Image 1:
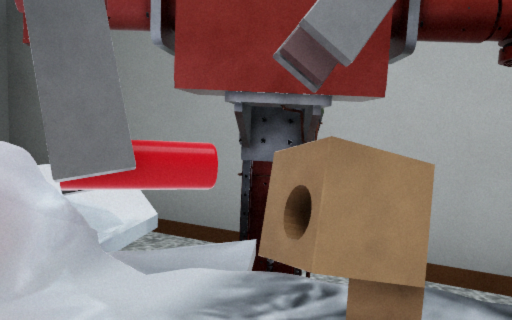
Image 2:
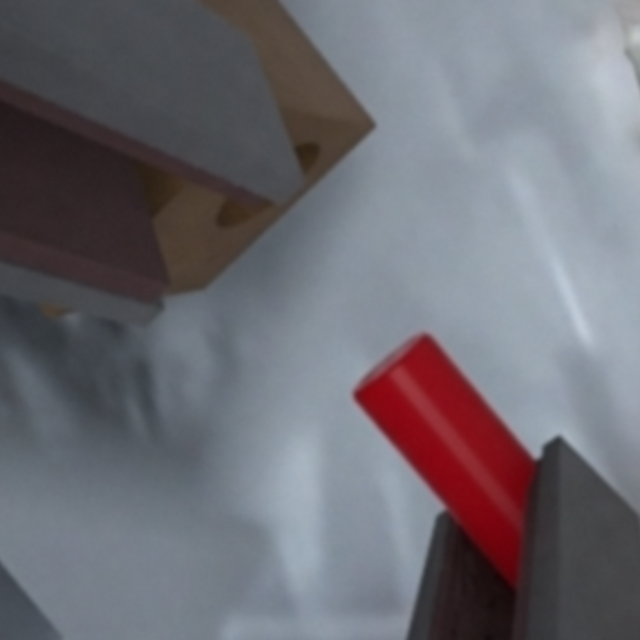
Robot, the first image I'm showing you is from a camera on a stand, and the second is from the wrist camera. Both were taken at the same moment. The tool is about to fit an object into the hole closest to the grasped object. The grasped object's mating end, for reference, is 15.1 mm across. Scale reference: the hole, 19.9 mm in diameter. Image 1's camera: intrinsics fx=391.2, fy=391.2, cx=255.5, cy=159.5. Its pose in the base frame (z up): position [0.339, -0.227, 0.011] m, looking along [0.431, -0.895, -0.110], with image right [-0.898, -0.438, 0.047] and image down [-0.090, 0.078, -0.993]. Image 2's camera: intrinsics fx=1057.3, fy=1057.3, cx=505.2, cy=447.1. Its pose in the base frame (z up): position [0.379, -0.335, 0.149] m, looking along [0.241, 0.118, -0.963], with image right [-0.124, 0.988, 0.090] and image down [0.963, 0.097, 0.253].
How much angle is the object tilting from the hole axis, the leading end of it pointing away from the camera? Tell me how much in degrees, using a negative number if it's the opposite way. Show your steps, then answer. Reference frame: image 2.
If it were straight, the object would be seen about 85° from end-on
It's seen about 96° from end-on
Its rear end leans 96 - 85 = 11° farther from the camera, so its leading end points closer to the camera
Answer: -11
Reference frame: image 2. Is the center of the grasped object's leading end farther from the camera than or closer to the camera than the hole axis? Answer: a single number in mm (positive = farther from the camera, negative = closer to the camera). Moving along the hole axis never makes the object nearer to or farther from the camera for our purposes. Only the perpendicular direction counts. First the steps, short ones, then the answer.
Image 2: leading end at (387, 361), hole at (268, 186)
Image 1: leading end at (212, 166), hole at (296, 212)
Let g be the gap along the axis, d the offset away from image 2's camera, and s the offset to the right in image 2
s ≈ -2.5 mm
In image 2 it looks 29.5 mm out along the axis: 0.96 g + 0.27 d = 29.5
In image 1 it looks -9.7 mm across the axis (down is positive): 0.96 d + 0.27 s = -9.7
Solving: g = 33.4 mm, d = -9.4 mm
Answer: -9.4
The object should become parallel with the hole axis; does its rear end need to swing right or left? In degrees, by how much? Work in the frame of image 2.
1 degree left
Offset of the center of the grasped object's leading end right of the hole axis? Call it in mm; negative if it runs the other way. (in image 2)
-2.5
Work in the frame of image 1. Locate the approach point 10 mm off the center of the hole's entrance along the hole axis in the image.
(271, 207)
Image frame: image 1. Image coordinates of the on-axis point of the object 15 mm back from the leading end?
(165, 165)
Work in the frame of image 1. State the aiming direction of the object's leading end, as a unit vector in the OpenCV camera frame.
[0.94, 0.02, 0.34]
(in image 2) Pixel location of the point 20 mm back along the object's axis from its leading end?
(473, 462)
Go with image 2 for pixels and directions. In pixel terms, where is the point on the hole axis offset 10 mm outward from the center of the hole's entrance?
(309, 237)
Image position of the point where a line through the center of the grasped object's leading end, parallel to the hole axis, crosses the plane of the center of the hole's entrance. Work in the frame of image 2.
(243, 181)
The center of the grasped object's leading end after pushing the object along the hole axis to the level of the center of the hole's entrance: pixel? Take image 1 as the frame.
(301, 185)
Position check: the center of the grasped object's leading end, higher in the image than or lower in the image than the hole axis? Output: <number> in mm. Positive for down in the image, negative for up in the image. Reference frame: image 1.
-9.7
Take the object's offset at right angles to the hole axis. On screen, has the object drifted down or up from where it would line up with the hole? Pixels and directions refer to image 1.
Up
